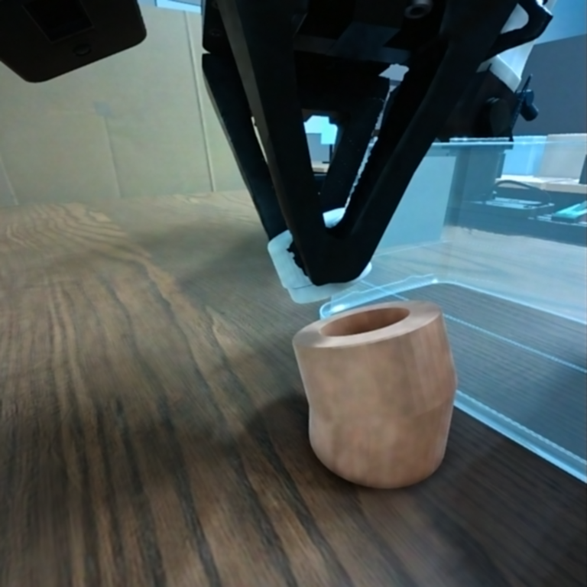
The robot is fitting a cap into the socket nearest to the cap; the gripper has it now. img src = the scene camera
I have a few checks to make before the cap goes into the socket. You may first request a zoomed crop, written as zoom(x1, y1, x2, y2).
zoom(240, 160, 500, 420)
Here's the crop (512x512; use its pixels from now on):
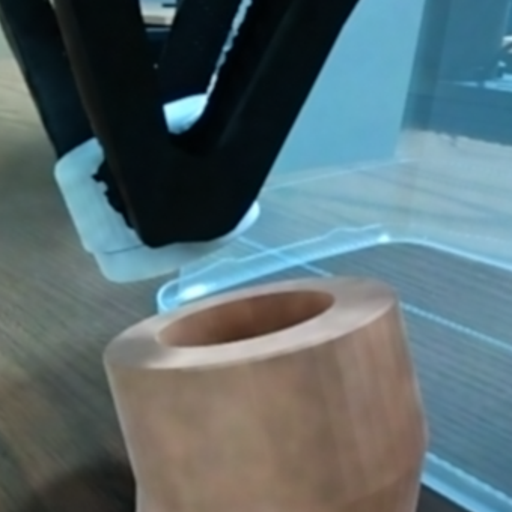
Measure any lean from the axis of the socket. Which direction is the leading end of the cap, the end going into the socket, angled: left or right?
right
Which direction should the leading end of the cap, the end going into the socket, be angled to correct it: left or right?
left
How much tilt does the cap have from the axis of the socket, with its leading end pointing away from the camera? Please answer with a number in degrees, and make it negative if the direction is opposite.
10
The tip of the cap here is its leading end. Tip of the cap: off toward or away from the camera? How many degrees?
Away, 10°
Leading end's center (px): (180, 241)
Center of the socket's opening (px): (243, 316)
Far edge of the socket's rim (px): (236, 299)
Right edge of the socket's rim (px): (333, 295)
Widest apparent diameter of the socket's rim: 184 px
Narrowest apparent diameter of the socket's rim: 42 px
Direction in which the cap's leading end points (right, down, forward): [0.41, 0.87, 0.26]
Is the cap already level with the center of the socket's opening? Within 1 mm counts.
No
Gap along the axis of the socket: 15.5 mm
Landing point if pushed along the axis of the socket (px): (201, 326)
